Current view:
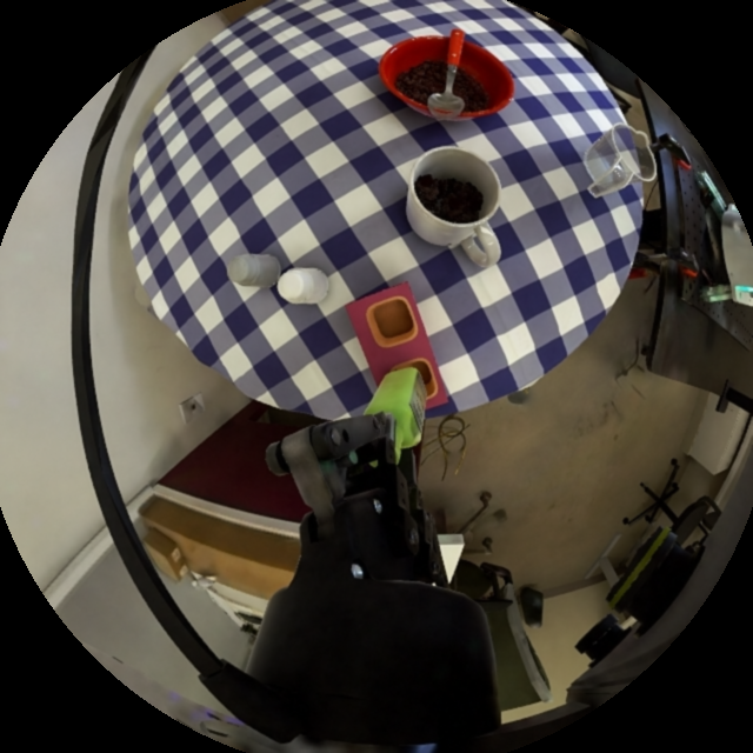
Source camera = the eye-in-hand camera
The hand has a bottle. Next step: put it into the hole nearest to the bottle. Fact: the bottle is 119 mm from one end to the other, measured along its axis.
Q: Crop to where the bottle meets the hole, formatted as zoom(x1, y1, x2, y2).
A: zoom(340, 330, 460, 450)
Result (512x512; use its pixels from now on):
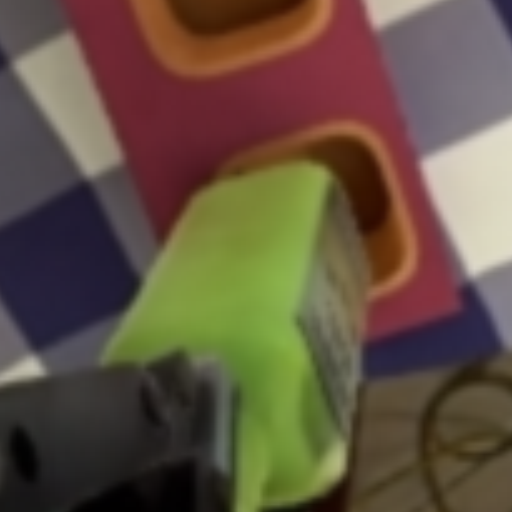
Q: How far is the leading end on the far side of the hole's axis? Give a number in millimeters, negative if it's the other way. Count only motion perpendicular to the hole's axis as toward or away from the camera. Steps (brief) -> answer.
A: Leading end at (280, 245), hole at (315, 224)
Gap along the axis ≈ 11.2 mm
Pushed straight in, it lands at (279, 230)
Its miss has a component of 3.3 px further from the camera
Scale that way ≈ 3.84 px/mm
Offset = 3.3 / 3.84 = 0.9 mm
=> 0.9
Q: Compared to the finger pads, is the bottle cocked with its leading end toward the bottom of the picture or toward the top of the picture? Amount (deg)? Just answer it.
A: 1 deg down
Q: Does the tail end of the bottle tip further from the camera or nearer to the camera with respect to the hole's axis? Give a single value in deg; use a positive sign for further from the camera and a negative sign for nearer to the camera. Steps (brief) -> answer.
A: Leading end at (280, 245)
50 mm back along its center line: (246, 347)
If it were straight, that would be at (281, 332)
The difference has a component of 14.2 px further from the camera
At about 4.57 px/mm, that's 14.2 / 4.57 = 3.1 mm
Its tail end leans asin(3.1 / 50) = 4° that way, so its leading end points nearer to the camera
=> 4
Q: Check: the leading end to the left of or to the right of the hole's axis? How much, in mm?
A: 9.0 mm left
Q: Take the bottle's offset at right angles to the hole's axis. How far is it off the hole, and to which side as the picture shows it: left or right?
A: 9.0 mm to the left
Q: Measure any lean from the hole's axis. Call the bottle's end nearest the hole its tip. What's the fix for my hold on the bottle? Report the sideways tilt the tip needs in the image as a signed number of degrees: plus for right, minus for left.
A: -8°
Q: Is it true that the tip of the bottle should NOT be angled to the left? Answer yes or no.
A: no
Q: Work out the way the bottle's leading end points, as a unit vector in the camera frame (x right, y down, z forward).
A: [0.23, -0.37, 0.90]
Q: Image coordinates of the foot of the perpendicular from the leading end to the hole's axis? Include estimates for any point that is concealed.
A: (317, 239)
